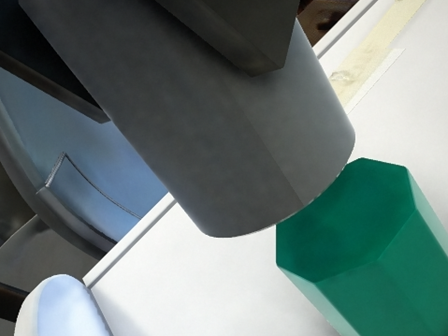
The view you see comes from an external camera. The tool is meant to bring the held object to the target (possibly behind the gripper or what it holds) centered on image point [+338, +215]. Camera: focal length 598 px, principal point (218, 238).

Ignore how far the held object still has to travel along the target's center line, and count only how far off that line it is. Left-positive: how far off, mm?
7 mm
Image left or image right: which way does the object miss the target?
Image left
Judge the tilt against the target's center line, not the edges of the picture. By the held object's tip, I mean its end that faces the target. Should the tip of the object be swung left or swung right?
It should be swung right.
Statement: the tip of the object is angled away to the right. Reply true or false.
false
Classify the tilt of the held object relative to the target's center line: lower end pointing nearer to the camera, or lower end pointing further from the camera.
nearer
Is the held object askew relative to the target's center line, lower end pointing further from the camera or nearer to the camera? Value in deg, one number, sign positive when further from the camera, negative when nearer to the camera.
-7
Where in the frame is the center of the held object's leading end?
(272, 176)
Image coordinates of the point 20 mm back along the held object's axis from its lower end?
(228, 108)
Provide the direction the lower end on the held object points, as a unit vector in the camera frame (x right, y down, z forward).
[0.54, 0.70, 0.47]
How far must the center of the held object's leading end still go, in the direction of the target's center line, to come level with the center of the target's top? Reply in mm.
21 mm
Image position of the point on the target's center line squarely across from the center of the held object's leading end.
(296, 161)
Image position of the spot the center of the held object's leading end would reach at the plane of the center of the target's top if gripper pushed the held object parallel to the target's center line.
(316, 229)
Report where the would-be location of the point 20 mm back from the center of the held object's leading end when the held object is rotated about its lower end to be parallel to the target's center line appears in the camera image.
(223, 116)
